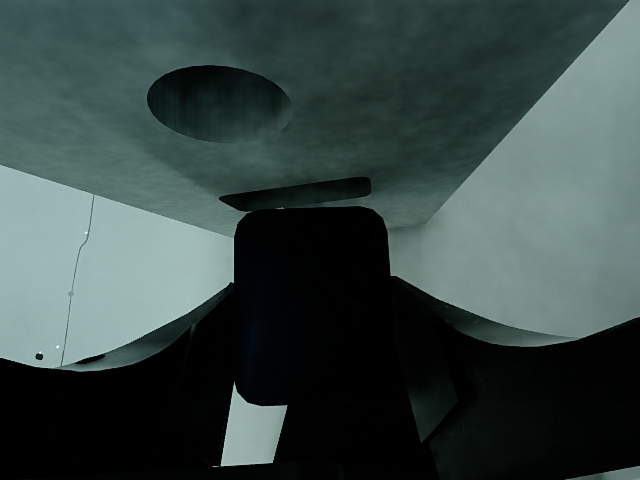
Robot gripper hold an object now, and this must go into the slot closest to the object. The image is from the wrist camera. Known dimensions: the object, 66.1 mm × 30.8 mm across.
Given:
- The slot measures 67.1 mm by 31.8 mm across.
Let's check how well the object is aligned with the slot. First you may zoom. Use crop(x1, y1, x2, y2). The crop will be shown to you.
crop(130, 100, 480, 450)
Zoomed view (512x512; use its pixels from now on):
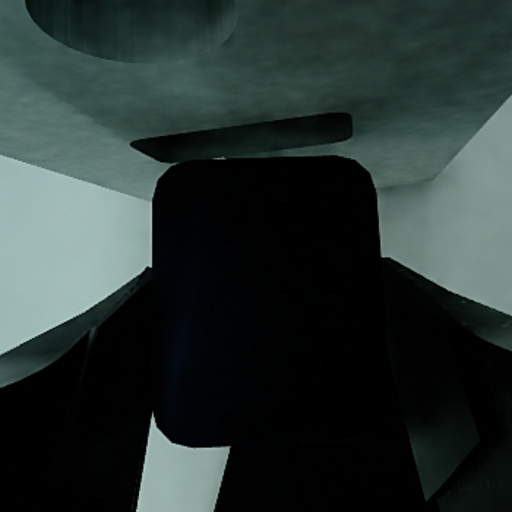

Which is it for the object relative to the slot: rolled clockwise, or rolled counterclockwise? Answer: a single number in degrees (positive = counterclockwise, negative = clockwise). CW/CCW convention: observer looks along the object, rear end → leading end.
-10

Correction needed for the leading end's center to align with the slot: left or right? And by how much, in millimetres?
5.3 mm left

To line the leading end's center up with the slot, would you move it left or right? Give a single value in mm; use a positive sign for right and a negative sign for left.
-5.3

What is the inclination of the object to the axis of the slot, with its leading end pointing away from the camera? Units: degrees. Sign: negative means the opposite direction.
1

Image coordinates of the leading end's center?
[264, 165]

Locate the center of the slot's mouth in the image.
[245, 141]

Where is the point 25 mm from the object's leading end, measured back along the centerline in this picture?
[266, 243]

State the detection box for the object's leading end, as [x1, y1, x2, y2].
[171, 151, 355, 176]

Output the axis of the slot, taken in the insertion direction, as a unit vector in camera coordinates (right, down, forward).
[-0.09, -0.99, 0.15]

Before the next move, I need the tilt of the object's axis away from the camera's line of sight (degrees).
76

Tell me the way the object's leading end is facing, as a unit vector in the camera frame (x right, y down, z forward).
[-0.04, -0.99, 0.16]

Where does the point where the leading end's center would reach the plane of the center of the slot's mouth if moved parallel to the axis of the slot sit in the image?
[262, 142]

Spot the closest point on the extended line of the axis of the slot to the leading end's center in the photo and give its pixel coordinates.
[247, 164]
